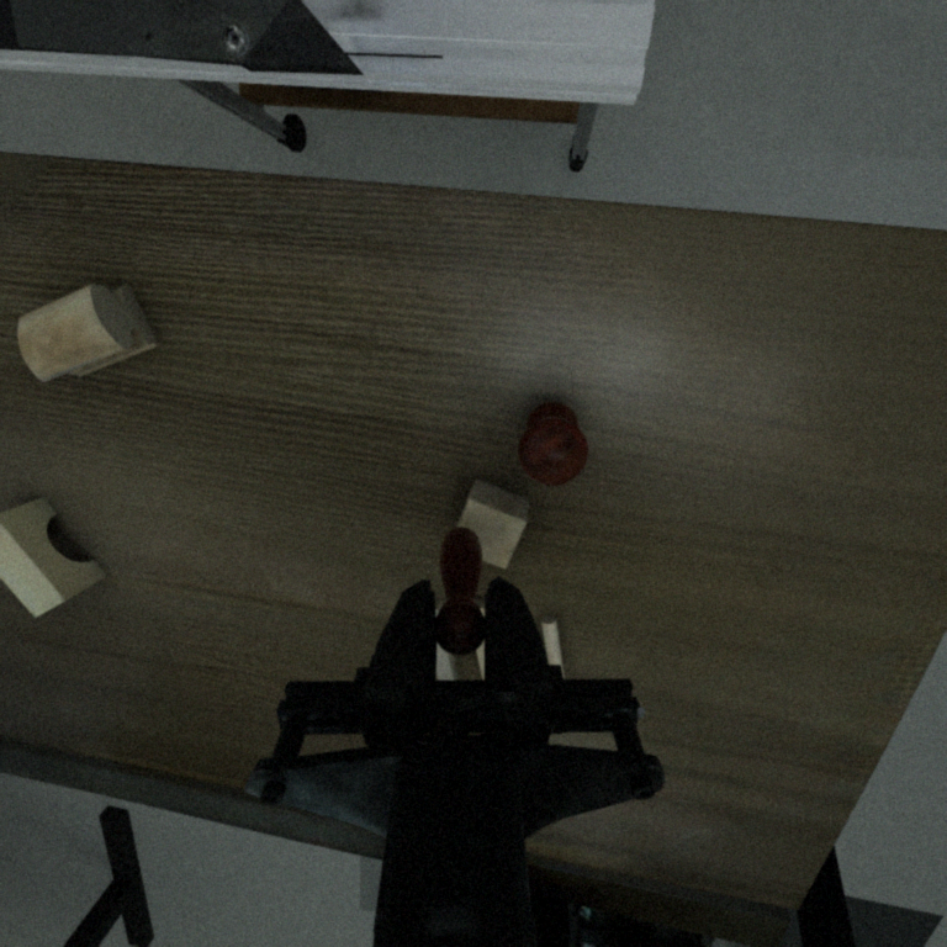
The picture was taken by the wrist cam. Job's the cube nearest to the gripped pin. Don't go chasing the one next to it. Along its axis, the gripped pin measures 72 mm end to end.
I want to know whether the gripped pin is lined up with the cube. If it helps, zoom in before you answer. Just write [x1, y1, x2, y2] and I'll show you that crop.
[410, 440, 610, 640]
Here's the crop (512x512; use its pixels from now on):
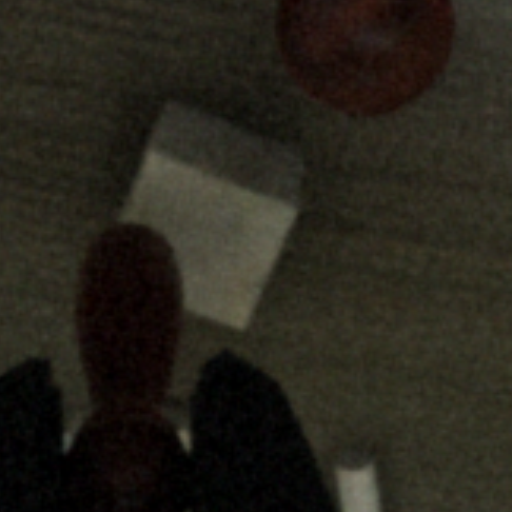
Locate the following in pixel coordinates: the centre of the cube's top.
x=197, y=244
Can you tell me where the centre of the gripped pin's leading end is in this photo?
x=129, y=262
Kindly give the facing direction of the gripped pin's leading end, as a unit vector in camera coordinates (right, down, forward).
[-0.02, -0.33, 0.94]
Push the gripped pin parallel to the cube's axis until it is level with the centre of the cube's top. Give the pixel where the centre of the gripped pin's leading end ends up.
x=138, y=240
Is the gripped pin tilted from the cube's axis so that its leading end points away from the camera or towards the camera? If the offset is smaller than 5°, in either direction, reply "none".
none
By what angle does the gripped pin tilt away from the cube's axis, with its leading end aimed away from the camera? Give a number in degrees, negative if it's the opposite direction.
2.5
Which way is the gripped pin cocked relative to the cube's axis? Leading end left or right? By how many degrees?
8.8° left
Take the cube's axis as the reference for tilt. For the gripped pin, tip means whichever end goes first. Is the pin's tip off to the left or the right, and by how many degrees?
The left, 8.8°
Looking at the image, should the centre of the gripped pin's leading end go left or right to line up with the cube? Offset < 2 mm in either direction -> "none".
Right
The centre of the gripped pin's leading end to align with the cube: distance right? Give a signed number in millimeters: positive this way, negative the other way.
10.8
